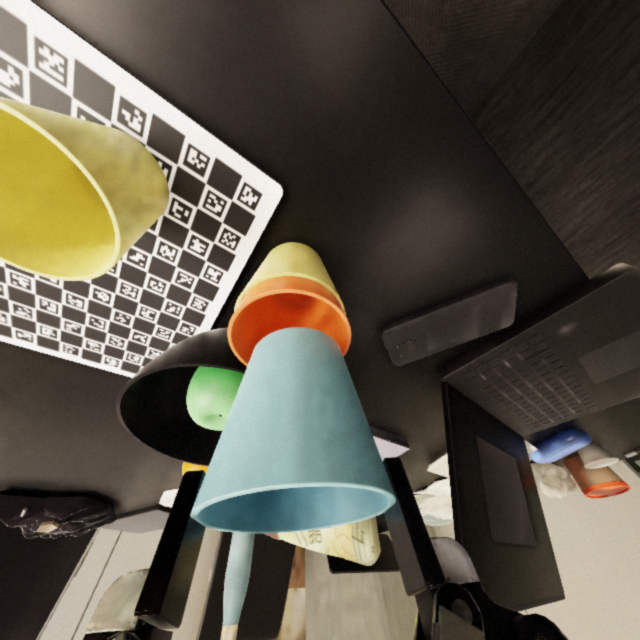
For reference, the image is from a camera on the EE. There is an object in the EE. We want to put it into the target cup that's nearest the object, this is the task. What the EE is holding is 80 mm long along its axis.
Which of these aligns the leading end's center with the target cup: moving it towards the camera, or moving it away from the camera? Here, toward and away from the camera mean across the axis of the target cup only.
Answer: Towards

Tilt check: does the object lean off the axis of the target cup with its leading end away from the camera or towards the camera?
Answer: Towards

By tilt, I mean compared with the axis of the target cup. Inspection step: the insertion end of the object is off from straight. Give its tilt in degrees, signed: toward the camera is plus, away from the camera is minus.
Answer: 2°

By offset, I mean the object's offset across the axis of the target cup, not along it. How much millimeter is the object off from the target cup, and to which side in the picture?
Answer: 5 mm to the right

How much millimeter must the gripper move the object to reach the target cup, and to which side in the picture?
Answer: 5 mm to the left

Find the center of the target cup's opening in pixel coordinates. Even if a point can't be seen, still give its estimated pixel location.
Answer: (291, 341)

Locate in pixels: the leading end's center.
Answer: (297, 357)

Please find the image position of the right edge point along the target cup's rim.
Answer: (347, 343)

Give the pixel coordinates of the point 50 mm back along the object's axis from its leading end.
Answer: (297, 436)

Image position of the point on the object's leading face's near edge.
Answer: (299, 325)

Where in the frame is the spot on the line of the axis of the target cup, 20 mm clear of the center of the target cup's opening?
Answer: (289, 366)

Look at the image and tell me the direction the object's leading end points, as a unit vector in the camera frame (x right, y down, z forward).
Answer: [-0.07, -0.65, 0.76]

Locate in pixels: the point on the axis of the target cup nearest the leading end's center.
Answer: (290, 345)

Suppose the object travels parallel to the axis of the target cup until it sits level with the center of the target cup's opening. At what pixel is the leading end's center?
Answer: (297, 353)
